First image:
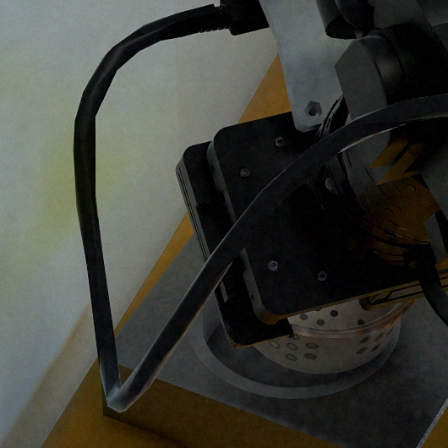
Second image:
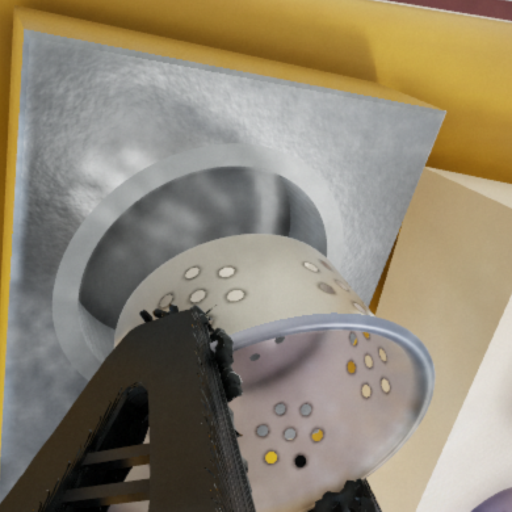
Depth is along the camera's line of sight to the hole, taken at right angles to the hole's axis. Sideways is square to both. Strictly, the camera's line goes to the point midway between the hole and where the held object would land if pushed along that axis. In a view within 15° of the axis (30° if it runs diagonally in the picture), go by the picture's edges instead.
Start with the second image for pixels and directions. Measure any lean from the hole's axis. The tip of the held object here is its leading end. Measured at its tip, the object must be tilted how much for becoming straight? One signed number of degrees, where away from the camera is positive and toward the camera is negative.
+2°
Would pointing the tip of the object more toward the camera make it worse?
Yes
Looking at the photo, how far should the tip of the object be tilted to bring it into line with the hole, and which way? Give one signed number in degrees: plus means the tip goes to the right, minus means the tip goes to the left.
-10°
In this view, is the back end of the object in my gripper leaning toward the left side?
Yes
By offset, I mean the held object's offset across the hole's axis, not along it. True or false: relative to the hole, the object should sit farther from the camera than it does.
False
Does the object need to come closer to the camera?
Yes.
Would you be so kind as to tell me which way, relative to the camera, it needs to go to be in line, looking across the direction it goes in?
Toward the camera
